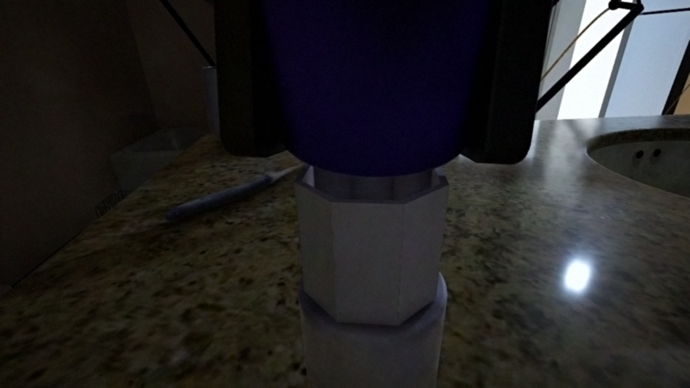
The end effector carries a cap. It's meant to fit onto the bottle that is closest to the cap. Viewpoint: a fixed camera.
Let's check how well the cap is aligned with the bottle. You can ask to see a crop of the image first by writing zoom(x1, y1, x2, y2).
zoom(220, 0, 580, 360)
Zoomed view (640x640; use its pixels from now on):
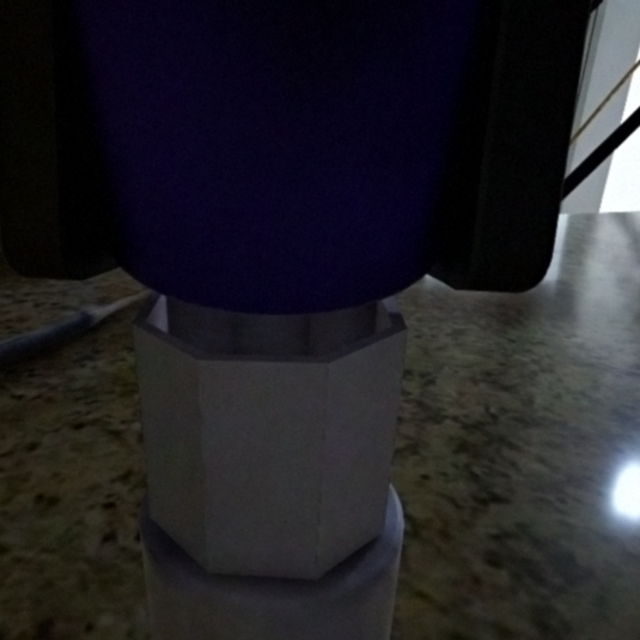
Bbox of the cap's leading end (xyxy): [110, 185, 437, 326]
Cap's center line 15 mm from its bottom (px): (276, 99)
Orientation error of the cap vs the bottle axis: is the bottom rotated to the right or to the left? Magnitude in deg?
Left, 1.4°
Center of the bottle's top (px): (270, 304)
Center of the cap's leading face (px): (271, 240)
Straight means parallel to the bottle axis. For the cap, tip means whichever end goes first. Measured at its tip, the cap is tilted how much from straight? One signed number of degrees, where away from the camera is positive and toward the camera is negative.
+10.3°
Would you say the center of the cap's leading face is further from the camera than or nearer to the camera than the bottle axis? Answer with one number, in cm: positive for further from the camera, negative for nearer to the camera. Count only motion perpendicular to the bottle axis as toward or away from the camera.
0.18
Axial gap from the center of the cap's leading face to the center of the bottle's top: 0.71 cm
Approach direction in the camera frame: [0.02, 0.91, 0.42]
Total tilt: 10.4°
